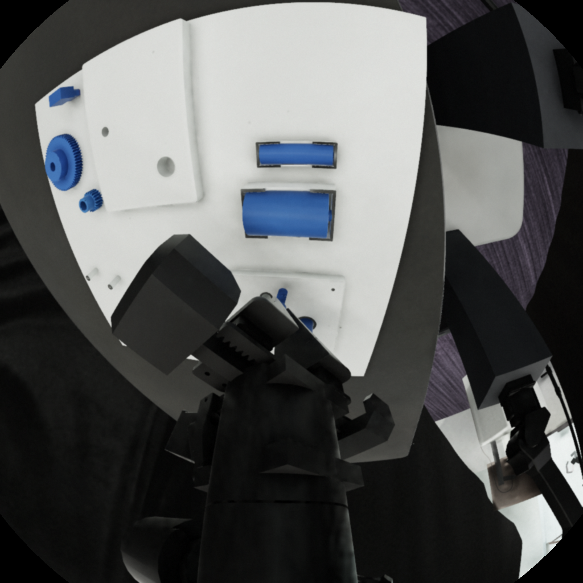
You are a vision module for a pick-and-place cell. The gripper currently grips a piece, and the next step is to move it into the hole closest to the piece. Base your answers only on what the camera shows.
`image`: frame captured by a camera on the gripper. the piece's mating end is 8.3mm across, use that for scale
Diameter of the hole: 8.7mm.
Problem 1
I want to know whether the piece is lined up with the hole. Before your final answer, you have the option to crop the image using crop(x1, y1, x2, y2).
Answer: crop(230, 230, 330, 330)
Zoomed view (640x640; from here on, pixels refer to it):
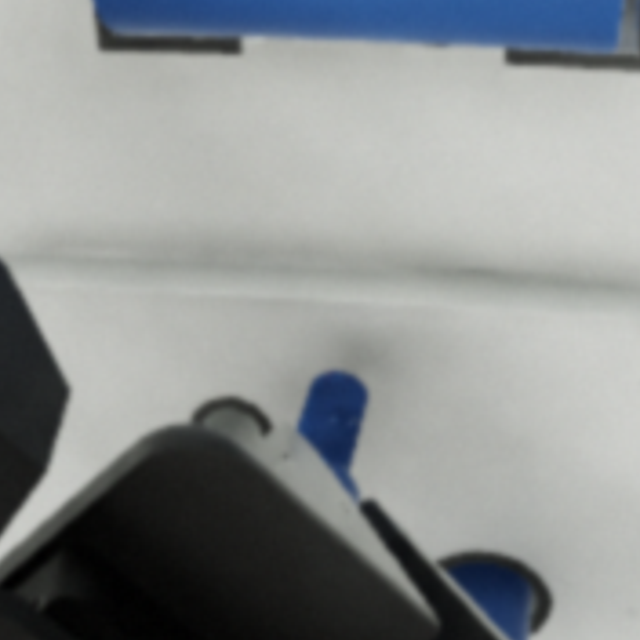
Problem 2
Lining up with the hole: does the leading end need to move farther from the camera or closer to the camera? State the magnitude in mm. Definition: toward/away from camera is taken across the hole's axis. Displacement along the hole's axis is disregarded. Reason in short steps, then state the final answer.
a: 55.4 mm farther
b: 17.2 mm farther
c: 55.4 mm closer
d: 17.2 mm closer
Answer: Leading end at (338, 393), hole at (232, 431)
Gap along the axis ≈ 5.9 mm
Pushed straight in, it lands at (344, 367)
Its miss has a component of 91.1 px closer to the camera
Scale that way ≈ 5.31 px/mm
Offset = 91.1 / 5.31 = 17.2 mm
Answer: b
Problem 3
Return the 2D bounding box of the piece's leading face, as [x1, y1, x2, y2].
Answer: [309, 369, 368, 417]
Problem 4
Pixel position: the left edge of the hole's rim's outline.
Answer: (203, 423)
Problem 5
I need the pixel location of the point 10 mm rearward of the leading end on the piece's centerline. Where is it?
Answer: (325, 440)
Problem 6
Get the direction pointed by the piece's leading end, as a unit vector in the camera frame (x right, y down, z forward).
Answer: [0.15, -0.62, 0.77]
